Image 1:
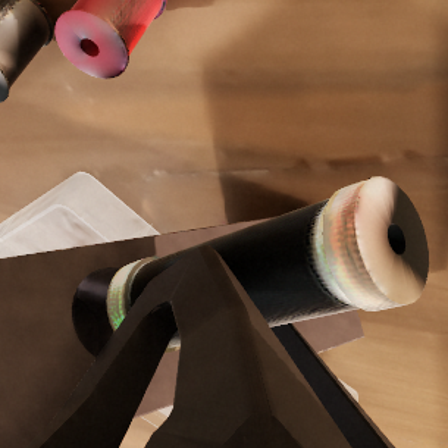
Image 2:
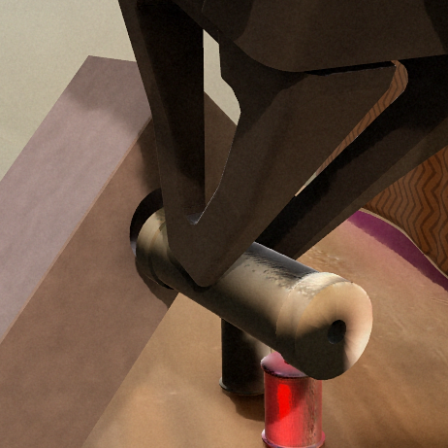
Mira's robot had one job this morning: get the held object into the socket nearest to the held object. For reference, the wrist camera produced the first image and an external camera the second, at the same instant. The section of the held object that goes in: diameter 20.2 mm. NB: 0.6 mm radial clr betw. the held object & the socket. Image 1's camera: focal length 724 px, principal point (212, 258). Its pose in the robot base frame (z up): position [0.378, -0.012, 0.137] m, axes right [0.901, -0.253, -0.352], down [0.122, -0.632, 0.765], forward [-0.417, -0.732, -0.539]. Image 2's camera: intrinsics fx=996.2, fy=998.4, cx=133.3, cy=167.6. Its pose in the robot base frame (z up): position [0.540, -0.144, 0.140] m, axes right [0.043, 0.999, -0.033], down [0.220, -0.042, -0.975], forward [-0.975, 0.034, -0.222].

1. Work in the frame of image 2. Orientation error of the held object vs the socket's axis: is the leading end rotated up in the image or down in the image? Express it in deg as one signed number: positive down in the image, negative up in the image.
-5
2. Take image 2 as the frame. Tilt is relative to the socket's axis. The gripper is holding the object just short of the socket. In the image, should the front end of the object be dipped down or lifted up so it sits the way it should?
down
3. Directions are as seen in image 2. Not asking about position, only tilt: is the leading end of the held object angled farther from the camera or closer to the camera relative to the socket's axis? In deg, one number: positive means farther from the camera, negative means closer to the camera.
3
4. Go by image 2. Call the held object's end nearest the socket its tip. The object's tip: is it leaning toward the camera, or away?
away
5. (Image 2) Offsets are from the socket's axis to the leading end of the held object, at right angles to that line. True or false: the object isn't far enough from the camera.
True
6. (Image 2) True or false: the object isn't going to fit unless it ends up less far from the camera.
False
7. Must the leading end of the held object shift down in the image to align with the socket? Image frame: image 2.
No
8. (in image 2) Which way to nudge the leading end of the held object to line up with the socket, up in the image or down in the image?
Up
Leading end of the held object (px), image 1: (143, 309)
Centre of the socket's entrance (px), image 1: (116, 315)
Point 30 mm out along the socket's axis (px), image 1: (201, 286)
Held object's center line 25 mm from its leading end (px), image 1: (226, 286)
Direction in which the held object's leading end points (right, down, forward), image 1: [-0.70, 0.22, 0.68]
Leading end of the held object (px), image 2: (169, 242)
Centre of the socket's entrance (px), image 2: (163, 227)
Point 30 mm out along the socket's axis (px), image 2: (241, 255)
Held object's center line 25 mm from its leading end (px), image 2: (227, 273)
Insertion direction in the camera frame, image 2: [-0.57, -0.16, 0.80]
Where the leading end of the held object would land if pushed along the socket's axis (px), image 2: (156, 237)
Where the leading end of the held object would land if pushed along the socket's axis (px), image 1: (129, 314)
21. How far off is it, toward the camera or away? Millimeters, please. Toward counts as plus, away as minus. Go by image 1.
-3 mm
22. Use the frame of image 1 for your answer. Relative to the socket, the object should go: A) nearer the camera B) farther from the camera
A
